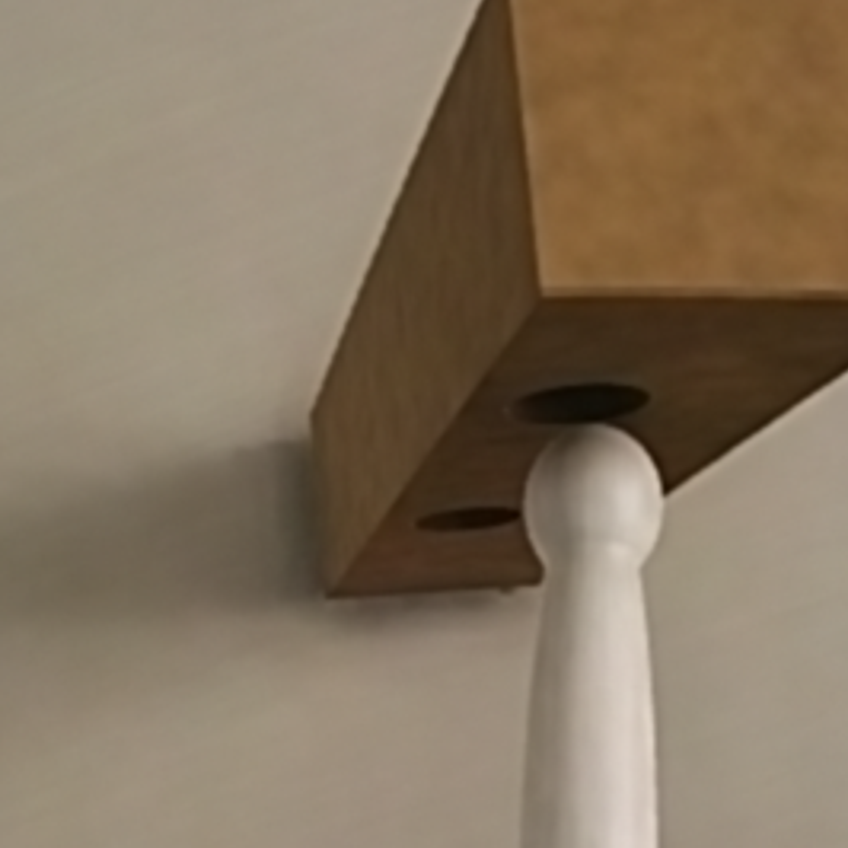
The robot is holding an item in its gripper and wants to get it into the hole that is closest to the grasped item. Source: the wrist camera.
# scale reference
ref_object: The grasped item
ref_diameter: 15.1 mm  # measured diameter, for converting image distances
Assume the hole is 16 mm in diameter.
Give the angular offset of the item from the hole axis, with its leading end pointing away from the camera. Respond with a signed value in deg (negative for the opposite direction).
14

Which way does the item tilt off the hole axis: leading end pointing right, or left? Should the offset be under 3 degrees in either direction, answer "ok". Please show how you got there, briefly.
Leading end at [594, 430]
30 mm back along its center line: [589, 682]
If it were straight, that would be at [622, 694]
The difference has a component of 31.0 px left
At about 9.25 px/mm, that's 31.0 / 9.25 = 3.4 mm
Its rear end leans asin(3.4 / 30) = 7° that way, so its leading end points right
So: right

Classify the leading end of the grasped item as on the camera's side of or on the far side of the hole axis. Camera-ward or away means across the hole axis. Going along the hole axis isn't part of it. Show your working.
Leading end at [594, 430], hole at [577, 404]
Gap along the axis ≈ 1.8 mm
Pushed straight in, it lands at [592, 415]
Its miss has a component of 11.7 px away from the camera
Scale that way ≈ 2.28 px/mm
Offset = 11.7 / 2.28 = 5.1 mm
So: far side
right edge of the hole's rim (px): [650, 397]
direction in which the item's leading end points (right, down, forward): [0.03, -0.97, 0.24]
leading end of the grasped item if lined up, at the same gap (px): [579, 420]
